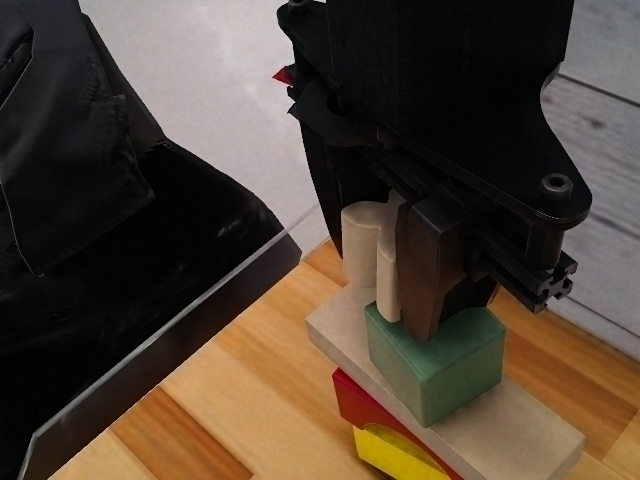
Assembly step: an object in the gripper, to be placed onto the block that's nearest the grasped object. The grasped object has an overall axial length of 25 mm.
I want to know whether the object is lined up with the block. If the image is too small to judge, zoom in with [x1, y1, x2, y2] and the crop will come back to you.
[210, 90, 590, 470]
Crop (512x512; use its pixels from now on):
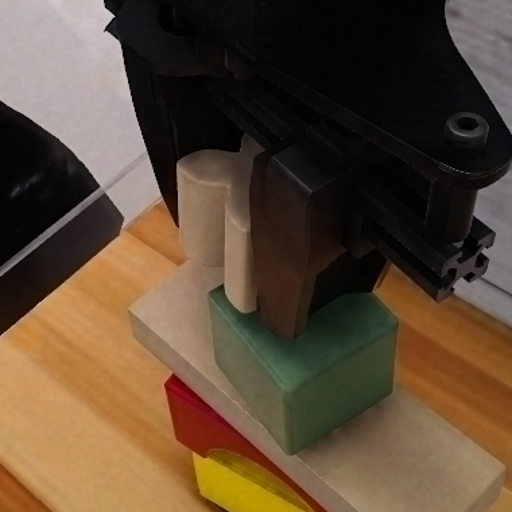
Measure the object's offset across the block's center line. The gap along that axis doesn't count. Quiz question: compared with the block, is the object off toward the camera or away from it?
Away from it
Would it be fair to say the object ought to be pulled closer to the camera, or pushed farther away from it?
pulled
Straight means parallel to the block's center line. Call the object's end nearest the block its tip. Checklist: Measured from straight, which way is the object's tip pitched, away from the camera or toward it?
The tip is pitched 4° toward the camera.
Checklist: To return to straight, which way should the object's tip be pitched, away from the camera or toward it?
The tip should be pitched 4° away from the camera.
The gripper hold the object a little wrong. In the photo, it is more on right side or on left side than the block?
Left side
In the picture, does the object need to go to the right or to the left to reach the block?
It needs to go to the right.
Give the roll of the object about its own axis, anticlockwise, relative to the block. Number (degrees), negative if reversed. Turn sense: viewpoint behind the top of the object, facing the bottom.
1
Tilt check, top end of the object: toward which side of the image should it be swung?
Left
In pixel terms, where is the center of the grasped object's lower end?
(256, 257)
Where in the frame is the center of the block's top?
(300, 303)
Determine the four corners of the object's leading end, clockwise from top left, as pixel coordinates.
(176, 245), (269, 200), (339, 268), (241, 320)
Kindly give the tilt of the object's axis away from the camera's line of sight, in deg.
42
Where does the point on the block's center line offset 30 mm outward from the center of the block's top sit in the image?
(300, 207)
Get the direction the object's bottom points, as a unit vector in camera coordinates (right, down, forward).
[0.05, 0.71, 0.70]
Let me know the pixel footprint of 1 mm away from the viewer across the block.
4.0
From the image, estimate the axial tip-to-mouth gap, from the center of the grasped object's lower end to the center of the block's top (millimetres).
3
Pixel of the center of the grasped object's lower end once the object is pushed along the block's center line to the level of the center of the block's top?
(256, 265)
